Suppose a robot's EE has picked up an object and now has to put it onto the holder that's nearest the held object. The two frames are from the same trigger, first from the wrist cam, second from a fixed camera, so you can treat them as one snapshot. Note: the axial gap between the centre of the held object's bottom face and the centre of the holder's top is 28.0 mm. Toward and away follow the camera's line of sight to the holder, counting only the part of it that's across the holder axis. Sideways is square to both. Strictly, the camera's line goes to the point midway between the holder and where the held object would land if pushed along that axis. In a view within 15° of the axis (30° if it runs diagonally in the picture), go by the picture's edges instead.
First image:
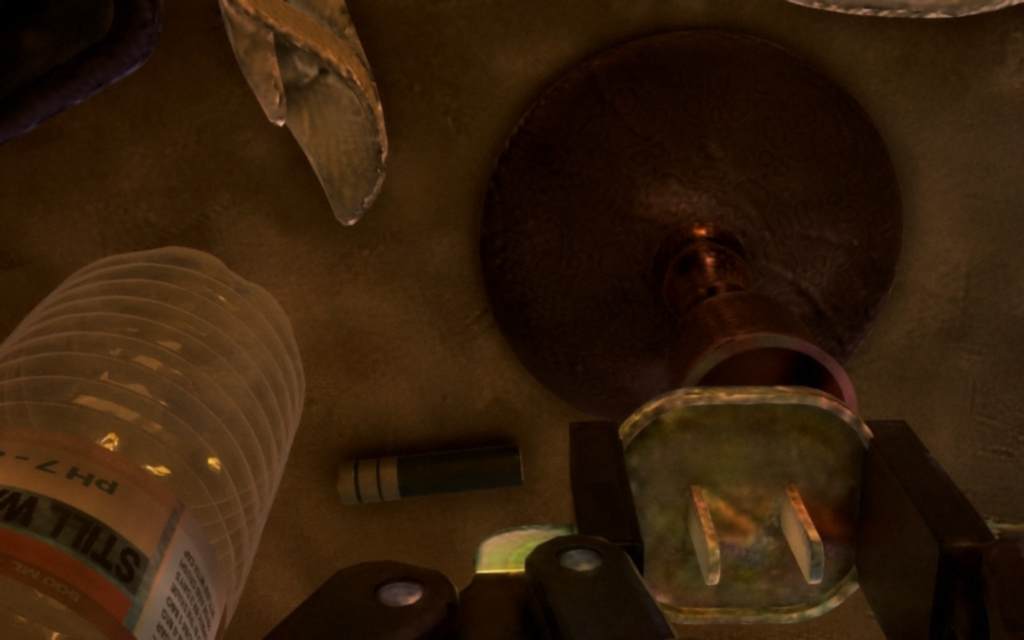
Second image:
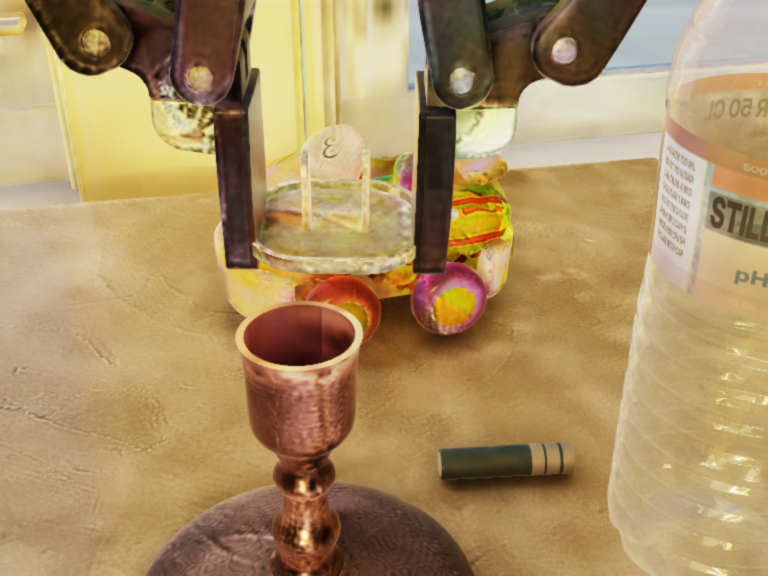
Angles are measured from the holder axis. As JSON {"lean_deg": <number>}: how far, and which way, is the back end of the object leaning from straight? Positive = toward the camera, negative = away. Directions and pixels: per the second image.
{"lean_deg": 5}

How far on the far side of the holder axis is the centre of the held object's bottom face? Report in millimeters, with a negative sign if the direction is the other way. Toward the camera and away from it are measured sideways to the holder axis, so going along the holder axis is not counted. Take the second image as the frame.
-2.7

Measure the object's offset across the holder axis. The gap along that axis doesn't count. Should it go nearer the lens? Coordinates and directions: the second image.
No

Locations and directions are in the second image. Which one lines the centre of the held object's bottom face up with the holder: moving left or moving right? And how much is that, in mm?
9.0 mm left

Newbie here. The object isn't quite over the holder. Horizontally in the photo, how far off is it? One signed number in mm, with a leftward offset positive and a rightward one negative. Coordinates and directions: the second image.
-9.0 mm
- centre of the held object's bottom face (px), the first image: (738, 501)
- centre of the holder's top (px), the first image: (764, 421)
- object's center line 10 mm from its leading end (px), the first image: (752, 535)
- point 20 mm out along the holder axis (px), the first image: (791, 484)
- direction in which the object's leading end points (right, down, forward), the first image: [0.00, -0.30, 0.96]
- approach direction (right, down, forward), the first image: [-0.01, -0.37, 0.93]
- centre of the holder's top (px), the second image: (299, 333)
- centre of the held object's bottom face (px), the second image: (336, 230)
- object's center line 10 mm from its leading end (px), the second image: (336, 190)
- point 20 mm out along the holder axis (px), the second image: (296, 258)
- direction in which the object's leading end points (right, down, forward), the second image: [-0.01, 0.82, 0.58]
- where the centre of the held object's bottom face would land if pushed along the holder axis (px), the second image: (338, 339)
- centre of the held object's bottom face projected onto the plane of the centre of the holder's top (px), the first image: (707, 411)

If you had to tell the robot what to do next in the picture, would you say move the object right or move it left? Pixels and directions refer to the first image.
I'd say move it right.

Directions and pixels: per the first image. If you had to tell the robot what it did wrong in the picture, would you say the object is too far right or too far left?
I'd say it's too far left.
